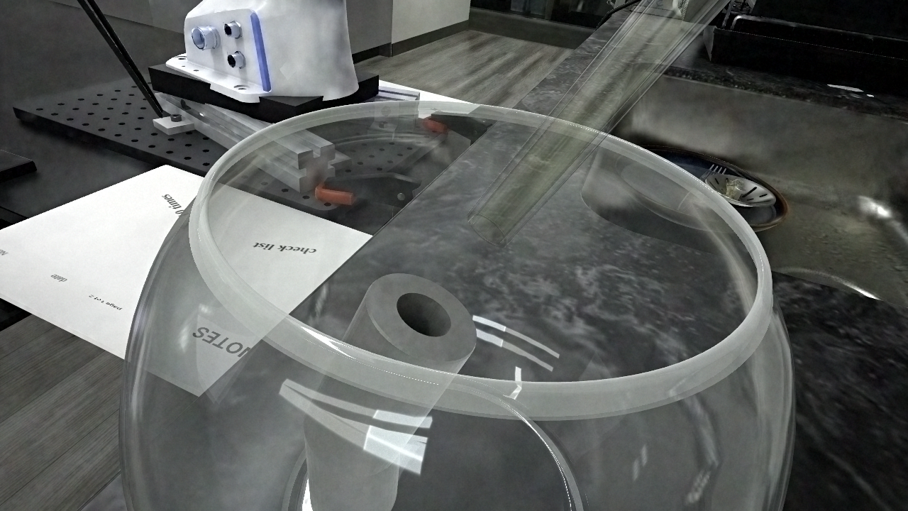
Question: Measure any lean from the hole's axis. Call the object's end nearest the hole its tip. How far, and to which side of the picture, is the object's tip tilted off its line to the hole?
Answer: 8° to the left
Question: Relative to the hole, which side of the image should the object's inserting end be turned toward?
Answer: Right
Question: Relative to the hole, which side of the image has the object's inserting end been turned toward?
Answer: Left
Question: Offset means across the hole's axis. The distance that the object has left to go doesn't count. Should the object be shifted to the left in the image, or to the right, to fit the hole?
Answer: It should be shifted to the left.
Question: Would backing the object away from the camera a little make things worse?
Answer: Yes
